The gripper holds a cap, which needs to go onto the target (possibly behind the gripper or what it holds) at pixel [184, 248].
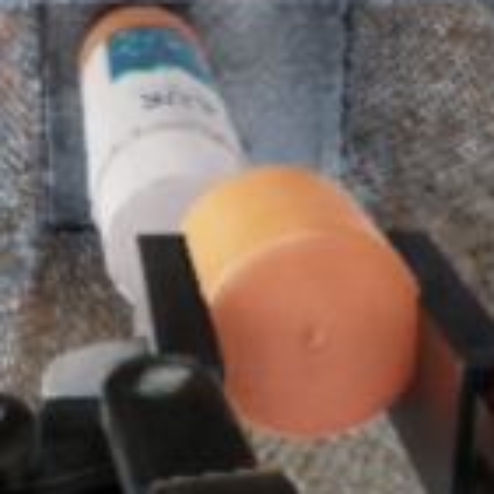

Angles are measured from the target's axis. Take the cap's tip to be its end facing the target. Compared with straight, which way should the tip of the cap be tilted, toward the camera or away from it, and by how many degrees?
Toward the camera, 3°
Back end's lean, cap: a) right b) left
a
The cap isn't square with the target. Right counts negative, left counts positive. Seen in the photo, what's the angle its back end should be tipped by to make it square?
2°
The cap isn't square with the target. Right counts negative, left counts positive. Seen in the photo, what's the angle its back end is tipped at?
-2°
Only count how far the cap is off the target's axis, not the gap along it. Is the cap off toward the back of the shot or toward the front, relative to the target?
Toward the front
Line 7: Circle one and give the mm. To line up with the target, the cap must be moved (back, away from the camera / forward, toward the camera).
Back, away from the camera, 1.2 mm
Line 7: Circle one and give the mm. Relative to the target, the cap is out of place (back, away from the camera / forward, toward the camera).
Forward, toward the camera, 1.2 mm
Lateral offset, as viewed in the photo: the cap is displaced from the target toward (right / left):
Right
